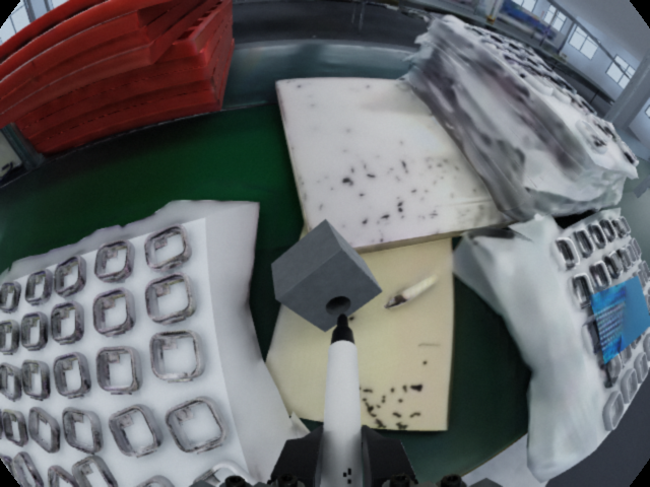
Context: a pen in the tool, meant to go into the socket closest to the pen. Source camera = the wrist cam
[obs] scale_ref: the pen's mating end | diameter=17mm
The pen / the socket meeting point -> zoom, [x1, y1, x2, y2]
[270, 270, 410, 410]
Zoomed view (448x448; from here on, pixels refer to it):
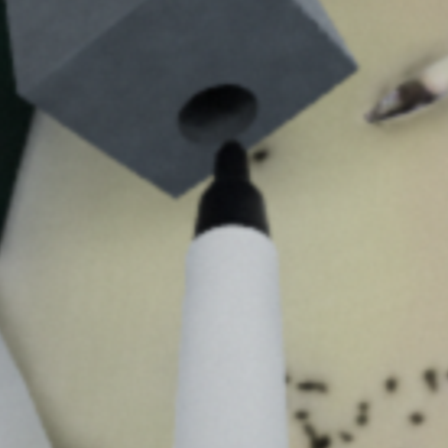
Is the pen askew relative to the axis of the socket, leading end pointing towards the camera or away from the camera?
away
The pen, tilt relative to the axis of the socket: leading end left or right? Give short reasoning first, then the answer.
Leading end at (231, 143)
50 mm back along its center line: (231, 328)
If it were straight, that would be at (308, 336)
The difference has a component of 66.9 px left
At about 5.74 px/mm, that's 66.9 / 5.74 = 11.7 mm
Its rear end leans asin(11.7 / 50) = 14° that way, so its leading end points right
So: right
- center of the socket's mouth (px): (218, 115)
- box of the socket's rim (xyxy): [177, 84, 258, 144]
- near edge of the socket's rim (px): (207, 88)
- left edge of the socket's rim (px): (178, 130)
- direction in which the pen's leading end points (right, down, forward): [0.05, -0.43, 0.90]
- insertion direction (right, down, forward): [-0.23, -0.51, 0.83]
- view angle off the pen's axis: 41°
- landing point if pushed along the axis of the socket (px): (218, 109)
